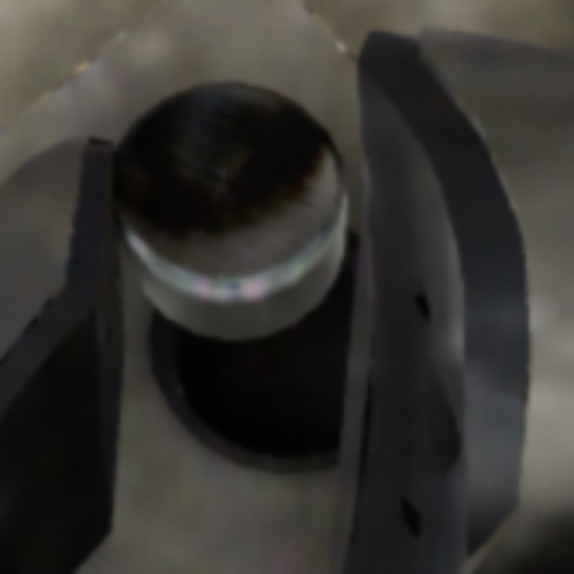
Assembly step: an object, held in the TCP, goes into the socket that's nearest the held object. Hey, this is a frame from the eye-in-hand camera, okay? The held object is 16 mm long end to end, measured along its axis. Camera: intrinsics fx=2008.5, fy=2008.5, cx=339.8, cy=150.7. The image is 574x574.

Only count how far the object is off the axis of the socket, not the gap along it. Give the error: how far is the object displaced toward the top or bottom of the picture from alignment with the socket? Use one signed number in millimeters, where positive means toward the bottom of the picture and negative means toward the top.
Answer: -5 mm
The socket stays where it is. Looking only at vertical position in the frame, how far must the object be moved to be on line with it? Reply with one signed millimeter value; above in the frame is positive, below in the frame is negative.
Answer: -5 mm
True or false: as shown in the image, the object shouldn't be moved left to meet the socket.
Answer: True
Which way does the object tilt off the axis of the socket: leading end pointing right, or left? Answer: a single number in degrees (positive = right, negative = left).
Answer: -1
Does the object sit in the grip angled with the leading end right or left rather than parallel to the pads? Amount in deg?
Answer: Left, 1°
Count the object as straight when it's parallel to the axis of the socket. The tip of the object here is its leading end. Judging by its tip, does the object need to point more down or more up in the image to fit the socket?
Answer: up
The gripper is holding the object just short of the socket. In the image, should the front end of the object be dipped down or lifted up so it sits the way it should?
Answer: up
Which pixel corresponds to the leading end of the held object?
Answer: (236, 243)
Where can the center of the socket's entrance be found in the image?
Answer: (289, 342)
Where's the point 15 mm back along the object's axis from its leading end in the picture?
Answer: (230, 186)
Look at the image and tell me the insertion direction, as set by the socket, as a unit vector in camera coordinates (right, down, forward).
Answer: [-0.01, 0.23, 0.97]
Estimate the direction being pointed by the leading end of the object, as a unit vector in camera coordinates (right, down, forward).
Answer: [-0.03, 0.28, 0.96]
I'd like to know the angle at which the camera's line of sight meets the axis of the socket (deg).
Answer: 8°
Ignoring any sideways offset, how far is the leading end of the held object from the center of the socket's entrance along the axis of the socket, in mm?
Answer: Hard to tell from nearly end-on: probably 11 to 28 mm. A look from the side would help.
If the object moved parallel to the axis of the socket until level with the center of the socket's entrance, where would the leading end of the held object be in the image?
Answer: (245, 282)
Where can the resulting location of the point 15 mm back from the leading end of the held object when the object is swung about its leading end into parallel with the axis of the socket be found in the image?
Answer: (225, 199)
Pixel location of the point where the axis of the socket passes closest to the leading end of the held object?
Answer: (284, 310)
